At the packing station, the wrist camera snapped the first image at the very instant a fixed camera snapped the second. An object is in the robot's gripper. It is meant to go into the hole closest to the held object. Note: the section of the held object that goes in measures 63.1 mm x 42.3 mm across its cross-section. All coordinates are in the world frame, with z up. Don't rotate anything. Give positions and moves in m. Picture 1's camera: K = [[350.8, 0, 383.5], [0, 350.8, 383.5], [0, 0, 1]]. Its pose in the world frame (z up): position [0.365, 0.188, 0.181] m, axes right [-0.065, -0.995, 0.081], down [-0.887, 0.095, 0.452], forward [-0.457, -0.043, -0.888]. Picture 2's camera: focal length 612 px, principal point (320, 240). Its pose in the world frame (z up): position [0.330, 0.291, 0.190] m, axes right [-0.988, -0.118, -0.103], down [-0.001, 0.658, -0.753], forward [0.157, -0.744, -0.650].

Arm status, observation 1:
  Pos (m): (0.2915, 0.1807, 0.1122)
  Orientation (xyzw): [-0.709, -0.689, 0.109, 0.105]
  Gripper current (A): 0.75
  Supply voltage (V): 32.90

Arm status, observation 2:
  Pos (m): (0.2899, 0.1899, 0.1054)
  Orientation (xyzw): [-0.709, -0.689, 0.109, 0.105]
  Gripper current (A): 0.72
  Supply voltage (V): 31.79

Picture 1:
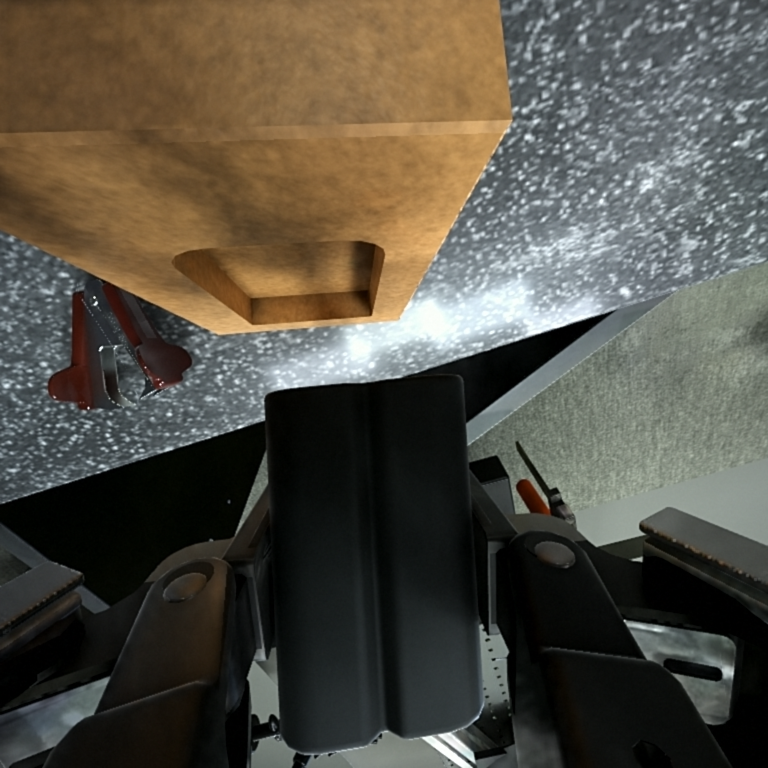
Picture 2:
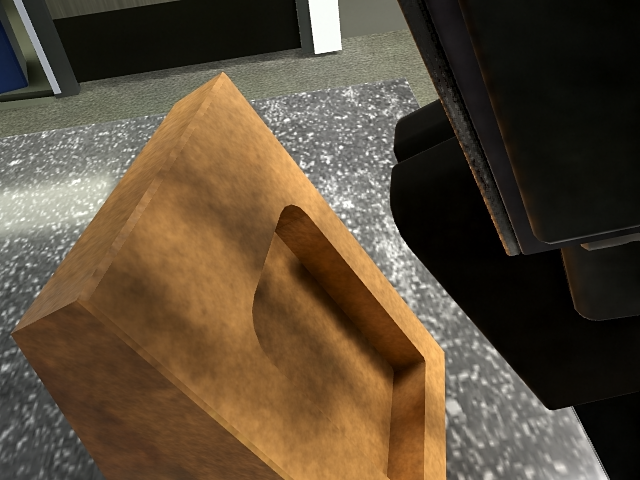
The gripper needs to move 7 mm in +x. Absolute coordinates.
(0.2969, 0.1899, 0.1054)
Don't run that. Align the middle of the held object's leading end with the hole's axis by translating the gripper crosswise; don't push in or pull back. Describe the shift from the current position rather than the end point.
(0.0002, 0.0151, 0.0003)
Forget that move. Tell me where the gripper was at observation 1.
(0.2915, 0.1807, 0.1122)
